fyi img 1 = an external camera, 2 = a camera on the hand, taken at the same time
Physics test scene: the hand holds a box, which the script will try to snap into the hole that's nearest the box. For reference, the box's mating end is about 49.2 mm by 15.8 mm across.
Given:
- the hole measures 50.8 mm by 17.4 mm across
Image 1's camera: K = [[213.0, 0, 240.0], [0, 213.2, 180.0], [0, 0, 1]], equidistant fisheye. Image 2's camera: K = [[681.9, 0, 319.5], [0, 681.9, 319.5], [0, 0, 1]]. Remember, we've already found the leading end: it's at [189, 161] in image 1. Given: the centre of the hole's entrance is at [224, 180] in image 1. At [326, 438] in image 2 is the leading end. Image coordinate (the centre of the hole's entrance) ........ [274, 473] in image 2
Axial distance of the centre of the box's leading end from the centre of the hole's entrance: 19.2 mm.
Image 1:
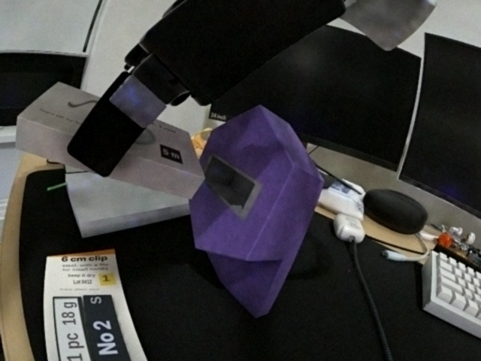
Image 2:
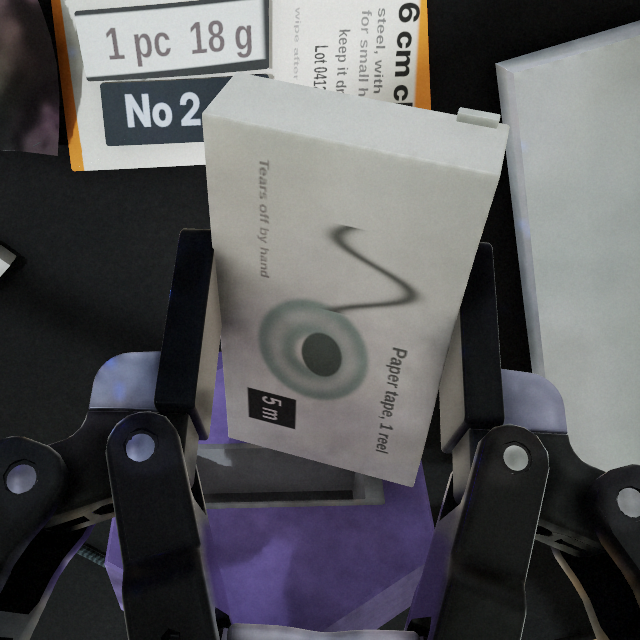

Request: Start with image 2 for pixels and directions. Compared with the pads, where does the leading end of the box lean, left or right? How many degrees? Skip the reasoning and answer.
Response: Left, 1 deg

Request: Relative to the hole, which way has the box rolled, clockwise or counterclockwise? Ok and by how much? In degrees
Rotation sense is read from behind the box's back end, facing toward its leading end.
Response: Clockwise, 19 deg

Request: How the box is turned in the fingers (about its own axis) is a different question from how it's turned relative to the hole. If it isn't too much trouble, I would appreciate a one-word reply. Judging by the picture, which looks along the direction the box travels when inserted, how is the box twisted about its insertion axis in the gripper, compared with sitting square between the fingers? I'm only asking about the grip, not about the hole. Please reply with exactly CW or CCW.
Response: CW

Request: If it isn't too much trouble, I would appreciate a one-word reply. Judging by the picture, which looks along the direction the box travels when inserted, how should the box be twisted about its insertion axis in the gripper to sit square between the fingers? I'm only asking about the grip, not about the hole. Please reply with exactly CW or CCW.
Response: CCW

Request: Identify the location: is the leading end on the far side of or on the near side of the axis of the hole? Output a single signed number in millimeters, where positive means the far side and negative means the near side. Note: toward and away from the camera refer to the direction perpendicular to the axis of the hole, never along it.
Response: 0

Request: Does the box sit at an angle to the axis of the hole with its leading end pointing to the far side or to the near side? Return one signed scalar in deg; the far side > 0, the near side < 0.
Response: 1
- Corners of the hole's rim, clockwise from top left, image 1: [212, 155], [255, 183], [240, 214], [202, 178]
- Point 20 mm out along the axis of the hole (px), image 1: [195, 171]
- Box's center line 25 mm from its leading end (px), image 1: [151, 148]
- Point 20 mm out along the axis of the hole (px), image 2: [274, 432]
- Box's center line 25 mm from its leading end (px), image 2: [333, 378]
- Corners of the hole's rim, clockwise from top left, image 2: [185, 449], [359, 446], [366, 499], [180, 503]
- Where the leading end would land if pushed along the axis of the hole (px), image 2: [322, 477]
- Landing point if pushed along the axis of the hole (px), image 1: [215, 170]

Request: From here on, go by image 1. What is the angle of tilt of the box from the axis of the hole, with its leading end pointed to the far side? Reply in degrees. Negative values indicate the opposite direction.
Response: 1

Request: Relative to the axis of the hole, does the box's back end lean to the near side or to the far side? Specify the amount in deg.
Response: Near side, 1 deg
